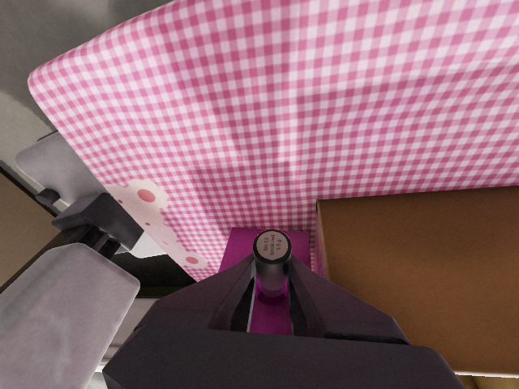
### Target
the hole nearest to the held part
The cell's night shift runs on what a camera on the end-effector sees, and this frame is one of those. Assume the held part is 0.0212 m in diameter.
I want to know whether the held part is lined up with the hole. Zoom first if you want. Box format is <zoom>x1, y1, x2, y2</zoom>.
<zoom>230, 200, 370, 340</zoom>
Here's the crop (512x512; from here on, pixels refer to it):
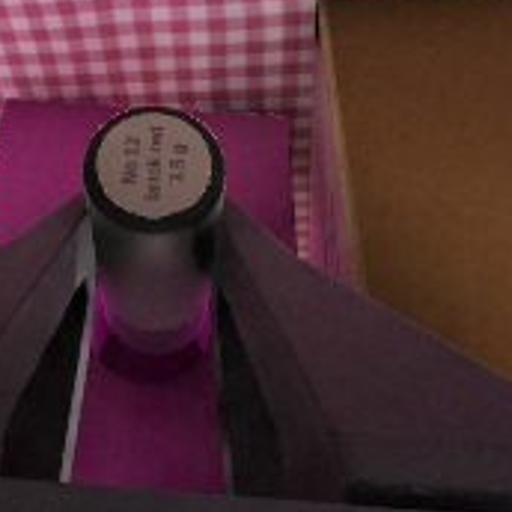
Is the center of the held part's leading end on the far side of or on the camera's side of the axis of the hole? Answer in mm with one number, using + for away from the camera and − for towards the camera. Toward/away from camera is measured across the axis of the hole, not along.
-0.2
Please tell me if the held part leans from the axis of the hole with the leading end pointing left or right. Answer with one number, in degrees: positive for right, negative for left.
-1
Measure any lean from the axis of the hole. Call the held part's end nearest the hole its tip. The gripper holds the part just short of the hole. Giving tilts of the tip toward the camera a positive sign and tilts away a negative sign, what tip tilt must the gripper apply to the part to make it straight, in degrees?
+6°
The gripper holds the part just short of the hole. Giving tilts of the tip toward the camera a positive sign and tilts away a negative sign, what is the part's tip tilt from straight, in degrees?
-6°
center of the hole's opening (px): [148, 317]
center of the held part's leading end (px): [155, 297]
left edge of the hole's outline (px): [86, 319]
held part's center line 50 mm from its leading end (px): [153, 173]
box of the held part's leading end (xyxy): [102, 245, 208, 353]
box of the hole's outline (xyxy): [86, 258, 211, 383]
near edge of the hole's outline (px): [151, 384]
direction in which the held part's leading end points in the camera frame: [0.05, 0.69, 0.72]
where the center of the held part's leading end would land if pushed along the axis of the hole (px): [156, 317]
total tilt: 6 deg
